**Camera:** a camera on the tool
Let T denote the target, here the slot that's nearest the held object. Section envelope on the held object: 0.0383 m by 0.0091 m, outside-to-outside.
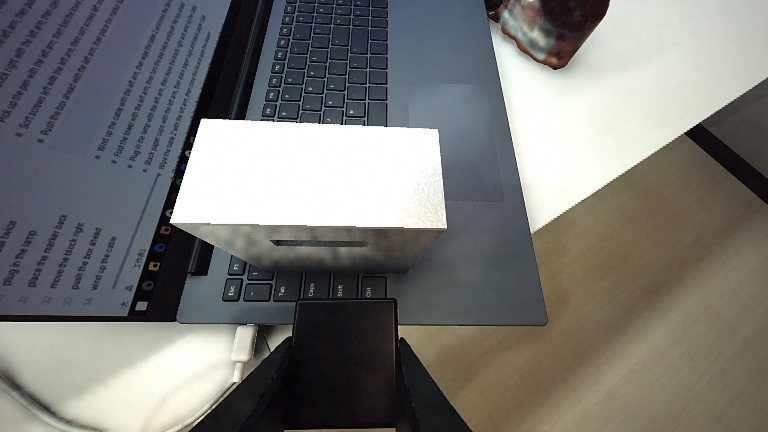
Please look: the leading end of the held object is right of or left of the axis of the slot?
Right

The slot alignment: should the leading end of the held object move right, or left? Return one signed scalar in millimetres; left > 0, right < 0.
12

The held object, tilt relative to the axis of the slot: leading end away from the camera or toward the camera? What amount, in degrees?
Away, 3 degrees

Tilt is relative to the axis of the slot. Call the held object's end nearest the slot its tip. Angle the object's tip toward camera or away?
toward

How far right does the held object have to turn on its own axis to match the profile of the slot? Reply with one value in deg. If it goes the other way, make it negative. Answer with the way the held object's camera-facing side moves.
2
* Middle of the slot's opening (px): [321, 243]
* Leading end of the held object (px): [347, 298]
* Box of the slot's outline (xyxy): [268, 239, 368, 247]
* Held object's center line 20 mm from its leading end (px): [345, 357]
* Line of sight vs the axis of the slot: 75 degrees
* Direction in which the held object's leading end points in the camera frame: [-0.01, -0.91, 0.41]

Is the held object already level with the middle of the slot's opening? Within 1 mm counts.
No
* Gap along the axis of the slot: 22 mm
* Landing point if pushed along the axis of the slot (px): [350, 244]
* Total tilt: 3 degrees
